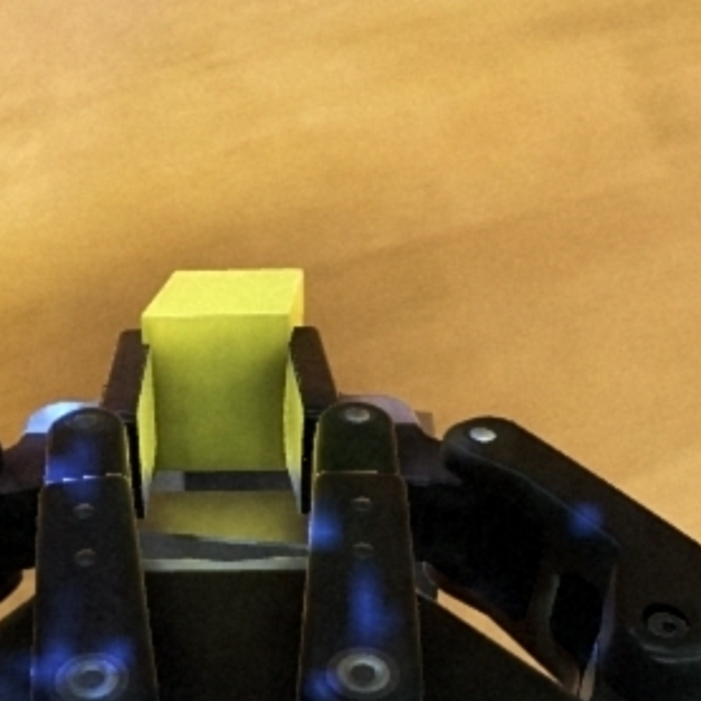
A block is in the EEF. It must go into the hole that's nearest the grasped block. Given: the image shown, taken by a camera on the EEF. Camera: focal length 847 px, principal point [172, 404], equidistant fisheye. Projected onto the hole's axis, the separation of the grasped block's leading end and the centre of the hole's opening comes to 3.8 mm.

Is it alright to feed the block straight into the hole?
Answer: Yes. It's lined up and straight, so guide it straight in.
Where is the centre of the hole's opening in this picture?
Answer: [232, 454]
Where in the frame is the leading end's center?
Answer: [230, 439]
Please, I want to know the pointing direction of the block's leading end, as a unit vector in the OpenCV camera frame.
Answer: [0.05, 0.90, 0.44]
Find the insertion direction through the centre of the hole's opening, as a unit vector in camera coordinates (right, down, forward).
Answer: [0.06, 0.90, 0.44]
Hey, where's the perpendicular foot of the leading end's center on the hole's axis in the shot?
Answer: [232, 439]
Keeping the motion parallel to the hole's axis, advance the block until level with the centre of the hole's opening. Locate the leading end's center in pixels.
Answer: [231, 454]
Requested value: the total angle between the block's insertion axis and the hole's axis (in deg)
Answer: 0°
